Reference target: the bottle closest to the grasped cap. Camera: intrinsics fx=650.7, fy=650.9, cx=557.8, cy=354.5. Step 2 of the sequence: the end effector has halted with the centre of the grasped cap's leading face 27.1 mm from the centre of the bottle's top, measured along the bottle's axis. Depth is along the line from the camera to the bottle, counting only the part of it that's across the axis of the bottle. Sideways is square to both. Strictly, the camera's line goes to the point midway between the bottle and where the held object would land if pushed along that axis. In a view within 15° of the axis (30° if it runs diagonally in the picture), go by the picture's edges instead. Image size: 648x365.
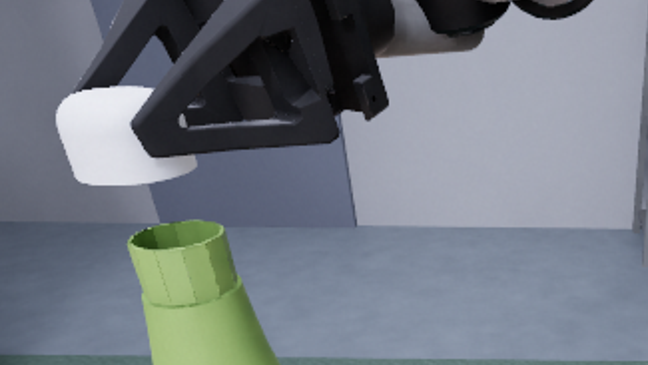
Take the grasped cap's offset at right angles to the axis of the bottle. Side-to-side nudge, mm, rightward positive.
6.6 mm
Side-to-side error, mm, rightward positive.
-6.6 mm
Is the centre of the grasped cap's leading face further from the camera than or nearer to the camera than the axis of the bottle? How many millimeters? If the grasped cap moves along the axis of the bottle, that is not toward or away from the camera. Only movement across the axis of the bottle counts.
Can't tell exactly from this view: probably between 2.0 mm further and 14.0 mm further. I'd look again from closer, or from another side.
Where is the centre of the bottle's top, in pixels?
(176,234)
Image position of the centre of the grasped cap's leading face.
(138,170)
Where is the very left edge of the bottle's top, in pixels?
(126,242)
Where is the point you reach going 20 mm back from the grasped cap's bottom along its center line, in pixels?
(122,119)
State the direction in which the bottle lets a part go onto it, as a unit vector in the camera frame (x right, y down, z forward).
[-0.01, 0.86, 0.51]
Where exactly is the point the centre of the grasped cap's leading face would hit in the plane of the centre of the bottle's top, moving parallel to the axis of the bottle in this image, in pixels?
(158,233)
